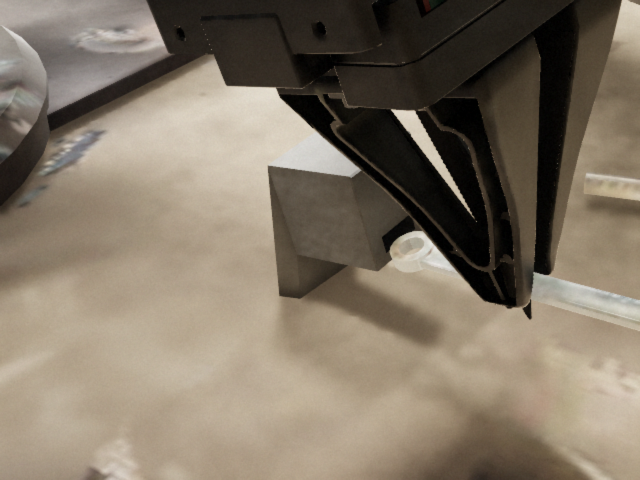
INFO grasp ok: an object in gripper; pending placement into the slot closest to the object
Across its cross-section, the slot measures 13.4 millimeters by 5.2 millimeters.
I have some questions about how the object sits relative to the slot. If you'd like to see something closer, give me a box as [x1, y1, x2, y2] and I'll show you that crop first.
[340, 180, 460, 300]
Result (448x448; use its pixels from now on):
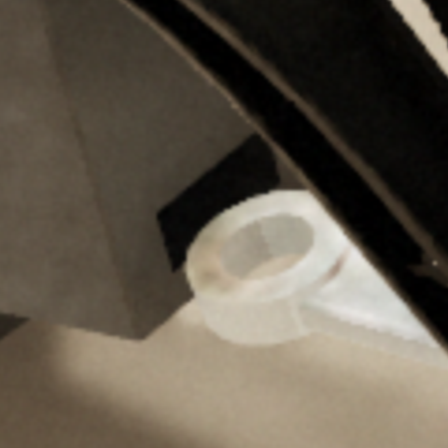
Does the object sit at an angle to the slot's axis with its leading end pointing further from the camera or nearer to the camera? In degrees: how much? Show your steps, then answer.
Leading end at (210,249)
10 mm back along its center line: (315,278)
If it were straight, that would be at (316,269)
The difference has a component of 1.1 px further from the camera
At about 8.63 px/mm, that's 1.1 / 8.63 = 0.1 mm
Its tail end leans asin(0.1 / 10) = 1° that way, so its leading end points nearer to the camera
Final answer: 1° nearer
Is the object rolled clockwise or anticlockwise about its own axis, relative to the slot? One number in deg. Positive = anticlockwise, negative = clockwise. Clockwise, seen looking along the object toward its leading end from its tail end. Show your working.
Across its leading end, its midline runs from (178,284) to (242,214)
Matched to the slot, that would run from (175,277) to (244,221)
So it's rolled about 9° anticlockwise
Final answer: 9
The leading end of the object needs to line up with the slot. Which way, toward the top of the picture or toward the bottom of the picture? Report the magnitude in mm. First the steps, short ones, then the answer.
Leading end at (210,249), slot at (219,197)
Gap along the axis ≈ 3.7 mm
Pushed straight in, it lands at (173,242)
Its miss has a component of 52.3 px toward the bottom of the picture
Scale that way ≈ 13.44 px/mm
Offset = 52.3 / 13.44 = 3.9 mm
Final answer: 3.9 mm up
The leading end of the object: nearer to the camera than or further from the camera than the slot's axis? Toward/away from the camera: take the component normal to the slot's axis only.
Nearer
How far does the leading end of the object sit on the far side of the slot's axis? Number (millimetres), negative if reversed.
-4.4
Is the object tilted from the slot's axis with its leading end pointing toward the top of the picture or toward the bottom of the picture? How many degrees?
4° up
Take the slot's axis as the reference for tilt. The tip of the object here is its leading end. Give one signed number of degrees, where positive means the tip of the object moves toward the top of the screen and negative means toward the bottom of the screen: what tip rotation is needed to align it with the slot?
-4
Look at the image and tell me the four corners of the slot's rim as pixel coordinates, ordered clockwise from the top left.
(155,213), (265,123), (281,182), (172,272)
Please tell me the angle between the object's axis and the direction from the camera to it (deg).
51
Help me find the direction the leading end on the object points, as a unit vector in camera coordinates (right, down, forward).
[-0.71, -0.20, 0.68]
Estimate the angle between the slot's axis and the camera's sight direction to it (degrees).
50
